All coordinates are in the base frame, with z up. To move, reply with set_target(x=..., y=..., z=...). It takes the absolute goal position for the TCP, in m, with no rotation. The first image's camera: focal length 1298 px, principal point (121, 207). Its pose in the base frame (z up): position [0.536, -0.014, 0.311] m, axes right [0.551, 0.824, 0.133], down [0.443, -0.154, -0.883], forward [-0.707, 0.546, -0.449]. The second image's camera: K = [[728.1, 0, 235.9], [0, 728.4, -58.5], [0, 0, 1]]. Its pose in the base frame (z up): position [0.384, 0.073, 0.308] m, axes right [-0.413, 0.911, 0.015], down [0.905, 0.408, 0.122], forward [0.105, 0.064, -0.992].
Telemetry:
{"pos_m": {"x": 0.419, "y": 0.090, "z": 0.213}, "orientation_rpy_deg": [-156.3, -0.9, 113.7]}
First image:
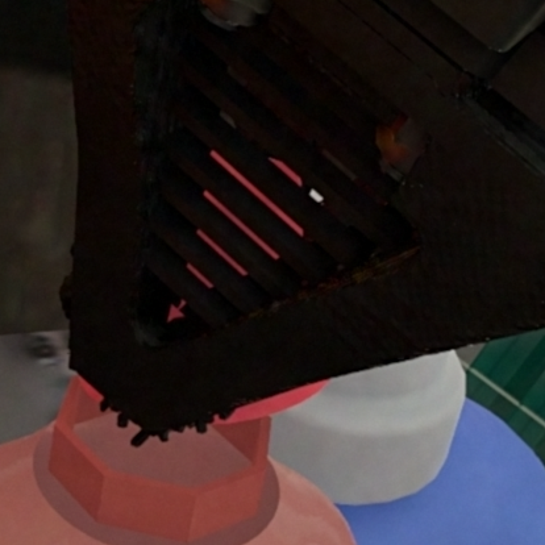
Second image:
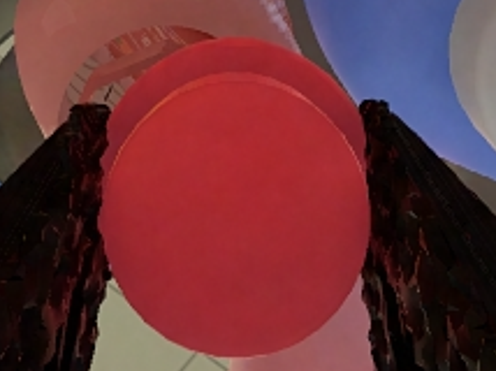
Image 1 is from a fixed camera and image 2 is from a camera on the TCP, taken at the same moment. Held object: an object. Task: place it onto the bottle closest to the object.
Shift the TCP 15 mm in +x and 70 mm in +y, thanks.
set_target(x=0.434, y=0.160, z=0.213)
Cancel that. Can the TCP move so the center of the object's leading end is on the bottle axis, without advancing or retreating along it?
set_target(x=0.423, y=0.081, z=0.213)
